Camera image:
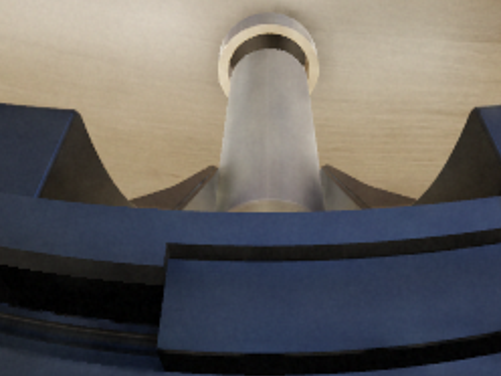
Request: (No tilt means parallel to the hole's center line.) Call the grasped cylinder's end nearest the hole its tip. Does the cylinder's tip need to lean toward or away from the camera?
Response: It needs to lean away from the camera.

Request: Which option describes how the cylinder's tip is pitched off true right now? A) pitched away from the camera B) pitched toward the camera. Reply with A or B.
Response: B
